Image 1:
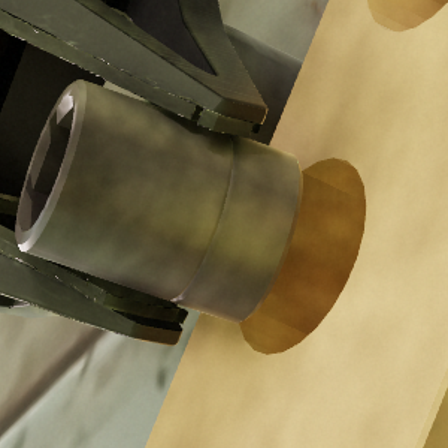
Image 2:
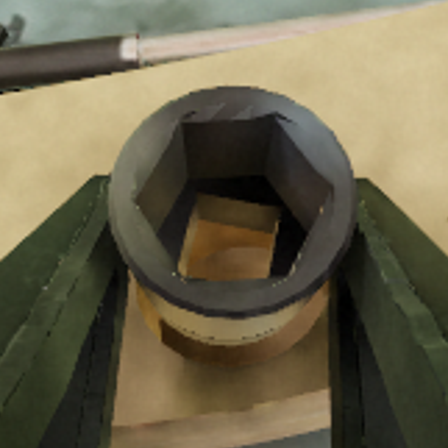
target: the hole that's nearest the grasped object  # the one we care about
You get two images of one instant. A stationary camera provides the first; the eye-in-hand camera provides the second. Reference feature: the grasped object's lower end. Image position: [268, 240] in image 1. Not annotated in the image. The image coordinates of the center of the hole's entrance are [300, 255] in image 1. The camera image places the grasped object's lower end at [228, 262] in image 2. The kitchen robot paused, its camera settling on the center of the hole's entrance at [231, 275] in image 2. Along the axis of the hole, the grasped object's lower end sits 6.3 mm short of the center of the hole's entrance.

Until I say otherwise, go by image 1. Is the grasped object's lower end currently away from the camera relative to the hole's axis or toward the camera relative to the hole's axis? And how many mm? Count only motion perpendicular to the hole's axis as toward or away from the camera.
0.3 mm away
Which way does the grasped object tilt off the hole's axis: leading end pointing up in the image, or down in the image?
up
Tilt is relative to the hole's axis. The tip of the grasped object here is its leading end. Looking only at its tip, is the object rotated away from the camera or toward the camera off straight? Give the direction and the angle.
Toward the camera, 14°
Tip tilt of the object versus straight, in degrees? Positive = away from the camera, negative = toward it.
-14°
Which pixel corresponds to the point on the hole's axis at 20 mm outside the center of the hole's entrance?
[200, 209]
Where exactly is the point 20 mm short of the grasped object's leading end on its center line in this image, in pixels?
[153, 200]
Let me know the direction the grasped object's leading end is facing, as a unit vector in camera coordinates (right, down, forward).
[0.92, 0.32, 0.22]
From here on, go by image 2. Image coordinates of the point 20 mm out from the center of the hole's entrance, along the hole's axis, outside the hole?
[218, 222]
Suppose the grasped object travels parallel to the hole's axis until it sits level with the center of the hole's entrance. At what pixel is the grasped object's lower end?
[231, 277]
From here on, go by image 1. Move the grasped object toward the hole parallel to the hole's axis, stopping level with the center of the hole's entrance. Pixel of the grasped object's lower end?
[299, 255]
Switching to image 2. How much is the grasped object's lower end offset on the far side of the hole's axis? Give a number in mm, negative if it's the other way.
-0.3
